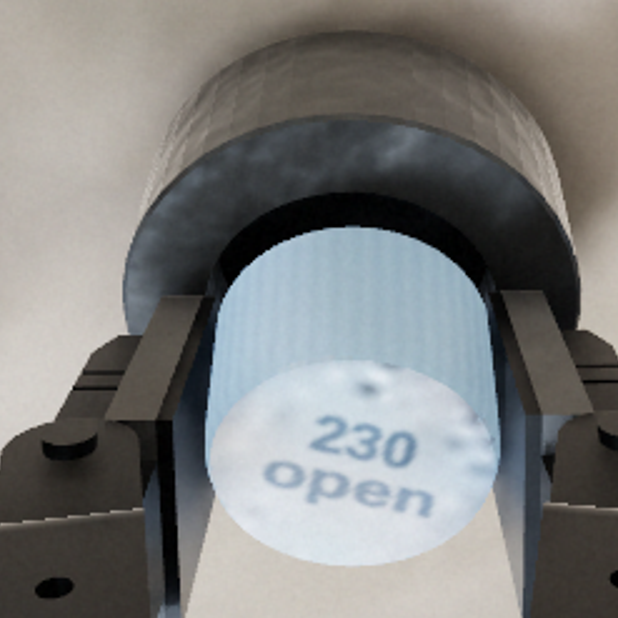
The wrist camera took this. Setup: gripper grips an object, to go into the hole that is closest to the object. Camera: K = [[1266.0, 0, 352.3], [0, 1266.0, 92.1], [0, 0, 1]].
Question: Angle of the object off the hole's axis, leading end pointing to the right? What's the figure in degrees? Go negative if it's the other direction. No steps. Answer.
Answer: -1
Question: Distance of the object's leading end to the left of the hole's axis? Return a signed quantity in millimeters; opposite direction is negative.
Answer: -0.3
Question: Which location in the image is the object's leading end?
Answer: (353, 334)
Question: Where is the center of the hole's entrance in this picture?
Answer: (351, 313)
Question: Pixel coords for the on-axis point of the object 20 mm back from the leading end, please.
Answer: (352, 453)
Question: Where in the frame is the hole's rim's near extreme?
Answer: (354, 192)
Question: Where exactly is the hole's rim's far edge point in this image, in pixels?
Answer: (348, 421)
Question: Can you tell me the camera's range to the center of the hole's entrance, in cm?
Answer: 16.0 cm
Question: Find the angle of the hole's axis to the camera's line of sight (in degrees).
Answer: 39 degrees
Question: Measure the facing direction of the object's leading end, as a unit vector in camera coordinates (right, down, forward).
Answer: [0.00, -0.50, 0.87]
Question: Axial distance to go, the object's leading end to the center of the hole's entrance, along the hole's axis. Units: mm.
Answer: 1.3 mm
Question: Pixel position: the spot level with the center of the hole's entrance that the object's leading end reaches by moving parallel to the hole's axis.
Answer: (353, 327)
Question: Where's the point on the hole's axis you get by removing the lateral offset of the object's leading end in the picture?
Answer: (351, 320)
